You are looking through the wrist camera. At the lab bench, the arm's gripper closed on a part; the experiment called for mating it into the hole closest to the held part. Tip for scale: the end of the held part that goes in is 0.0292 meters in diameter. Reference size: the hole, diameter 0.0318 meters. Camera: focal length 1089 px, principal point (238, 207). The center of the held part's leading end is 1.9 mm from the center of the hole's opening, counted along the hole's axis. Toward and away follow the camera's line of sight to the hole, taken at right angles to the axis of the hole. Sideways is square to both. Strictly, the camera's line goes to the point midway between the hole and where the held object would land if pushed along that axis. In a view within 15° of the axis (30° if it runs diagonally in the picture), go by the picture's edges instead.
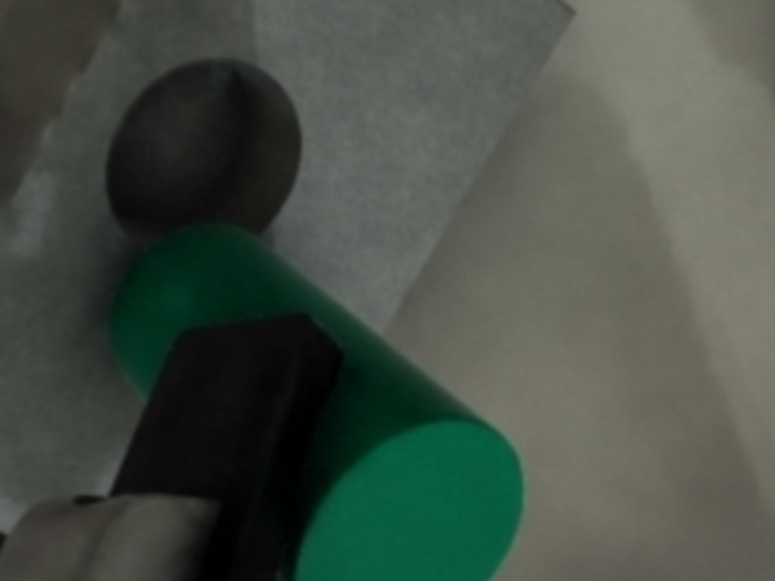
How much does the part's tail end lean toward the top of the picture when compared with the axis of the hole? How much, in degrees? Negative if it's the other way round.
-1

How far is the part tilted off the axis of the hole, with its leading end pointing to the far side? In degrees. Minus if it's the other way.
1

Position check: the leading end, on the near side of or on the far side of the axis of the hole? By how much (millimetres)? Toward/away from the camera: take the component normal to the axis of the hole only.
15 mm to the far side

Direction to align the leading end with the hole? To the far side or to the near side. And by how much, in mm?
15 mm to the near side

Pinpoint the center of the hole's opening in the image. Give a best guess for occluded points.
(207, 163)

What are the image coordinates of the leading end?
(197, 310)

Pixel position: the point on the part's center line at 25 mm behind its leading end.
(267, 389)

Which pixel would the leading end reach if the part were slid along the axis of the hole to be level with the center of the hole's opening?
(192, 305)

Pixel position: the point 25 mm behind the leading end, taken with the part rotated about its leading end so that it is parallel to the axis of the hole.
(271, 387)

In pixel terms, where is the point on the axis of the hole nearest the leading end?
(212, 167)
